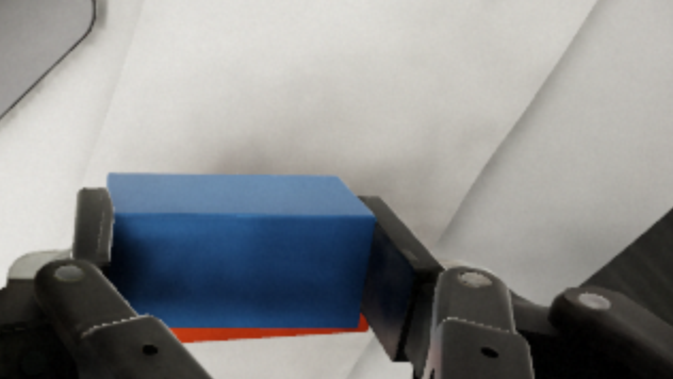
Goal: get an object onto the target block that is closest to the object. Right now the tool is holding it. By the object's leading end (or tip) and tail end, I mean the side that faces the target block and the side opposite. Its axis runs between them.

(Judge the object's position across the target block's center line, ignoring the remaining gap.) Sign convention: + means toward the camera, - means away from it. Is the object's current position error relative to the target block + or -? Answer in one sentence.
The error is +.
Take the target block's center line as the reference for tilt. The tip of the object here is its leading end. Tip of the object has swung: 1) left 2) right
1
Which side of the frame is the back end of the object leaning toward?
Right
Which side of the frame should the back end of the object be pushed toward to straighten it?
Left
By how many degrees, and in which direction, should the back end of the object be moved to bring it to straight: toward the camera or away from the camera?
4°, away from the camera
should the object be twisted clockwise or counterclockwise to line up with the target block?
counterclockwise
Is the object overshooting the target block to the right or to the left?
left
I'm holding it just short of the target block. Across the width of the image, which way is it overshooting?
To the left.
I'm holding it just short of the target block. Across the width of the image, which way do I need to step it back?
To the right.
